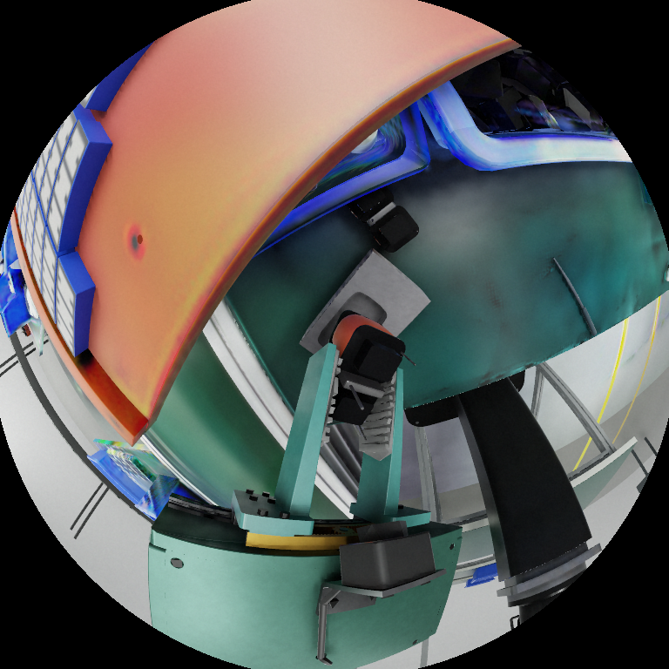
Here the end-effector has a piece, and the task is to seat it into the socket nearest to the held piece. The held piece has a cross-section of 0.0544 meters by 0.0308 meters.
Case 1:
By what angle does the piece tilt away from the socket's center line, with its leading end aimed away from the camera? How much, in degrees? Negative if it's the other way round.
8

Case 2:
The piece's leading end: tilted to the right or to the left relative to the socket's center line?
left

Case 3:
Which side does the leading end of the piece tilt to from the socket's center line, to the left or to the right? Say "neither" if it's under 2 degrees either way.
left

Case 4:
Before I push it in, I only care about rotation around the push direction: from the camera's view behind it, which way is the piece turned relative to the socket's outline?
Counterclockwise

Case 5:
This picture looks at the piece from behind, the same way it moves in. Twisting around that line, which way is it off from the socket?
Counterclockwise.

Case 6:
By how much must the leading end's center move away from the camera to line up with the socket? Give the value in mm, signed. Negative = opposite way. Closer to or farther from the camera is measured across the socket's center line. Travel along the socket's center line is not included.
0.1
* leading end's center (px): (345, 355)
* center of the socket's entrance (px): (351, 328)
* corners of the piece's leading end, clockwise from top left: (344, 307), (385, 326), (346, 396), (306, 384)
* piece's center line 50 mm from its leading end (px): (375, 404)
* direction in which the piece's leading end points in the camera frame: [-0.21, -0.34, 0.92]
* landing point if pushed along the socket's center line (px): (351, 328)
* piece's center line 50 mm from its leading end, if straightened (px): (334, 414)
